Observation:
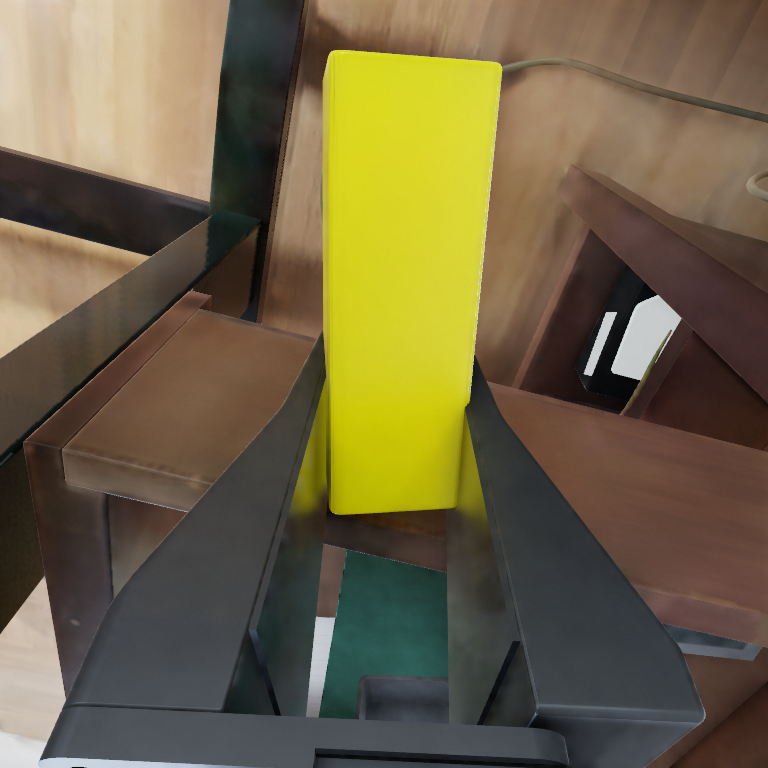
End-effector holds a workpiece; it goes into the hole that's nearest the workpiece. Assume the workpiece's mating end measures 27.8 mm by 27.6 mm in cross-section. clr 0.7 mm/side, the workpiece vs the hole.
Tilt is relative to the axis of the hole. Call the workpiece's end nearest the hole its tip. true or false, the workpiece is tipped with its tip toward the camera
true
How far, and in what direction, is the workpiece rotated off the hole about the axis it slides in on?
13 degrees counterclockwise
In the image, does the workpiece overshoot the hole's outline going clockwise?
No.
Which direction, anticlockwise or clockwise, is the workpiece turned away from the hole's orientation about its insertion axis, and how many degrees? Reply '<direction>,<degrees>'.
anticlockwise,13
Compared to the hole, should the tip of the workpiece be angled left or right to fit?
Right.
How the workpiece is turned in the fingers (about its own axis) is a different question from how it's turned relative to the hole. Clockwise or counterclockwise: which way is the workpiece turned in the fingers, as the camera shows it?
counterclockwise
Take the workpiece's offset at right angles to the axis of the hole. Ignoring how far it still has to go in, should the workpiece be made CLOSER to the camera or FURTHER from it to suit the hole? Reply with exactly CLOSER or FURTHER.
CLOSER
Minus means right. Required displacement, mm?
1 mm
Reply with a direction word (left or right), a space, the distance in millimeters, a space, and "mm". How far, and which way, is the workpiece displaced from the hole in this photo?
right 1 mm
